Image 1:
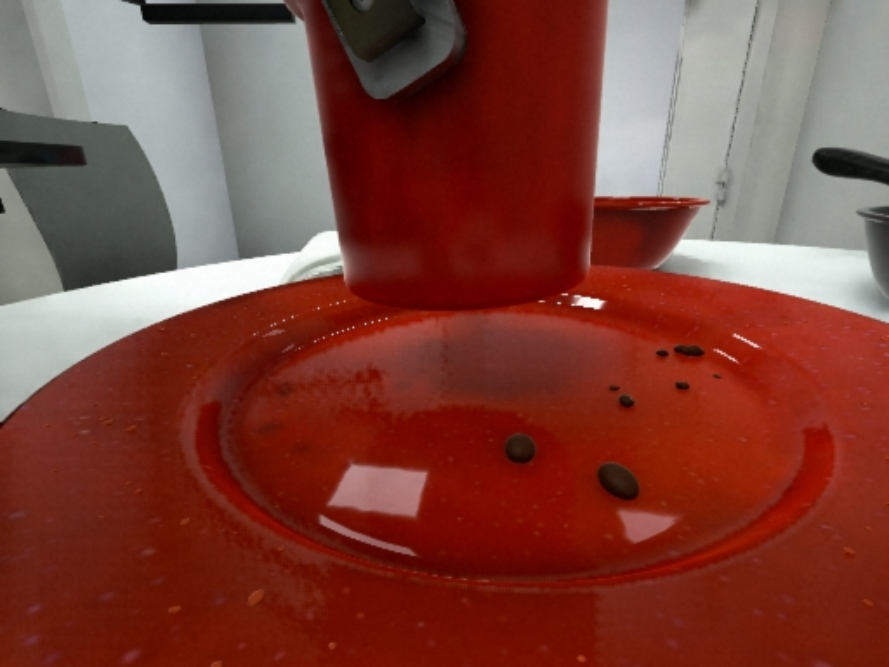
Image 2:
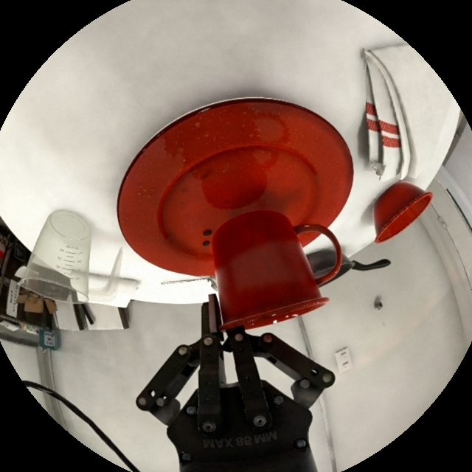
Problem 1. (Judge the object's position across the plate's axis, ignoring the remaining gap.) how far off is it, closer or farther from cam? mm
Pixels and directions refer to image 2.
closer, 1.1 mm
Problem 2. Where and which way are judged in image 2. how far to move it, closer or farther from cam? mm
farther, 1.1 mm
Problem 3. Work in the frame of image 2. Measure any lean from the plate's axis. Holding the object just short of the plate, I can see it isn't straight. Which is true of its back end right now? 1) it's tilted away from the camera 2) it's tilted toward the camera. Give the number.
2
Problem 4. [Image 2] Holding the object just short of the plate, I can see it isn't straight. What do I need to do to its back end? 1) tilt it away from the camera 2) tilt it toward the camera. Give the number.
1
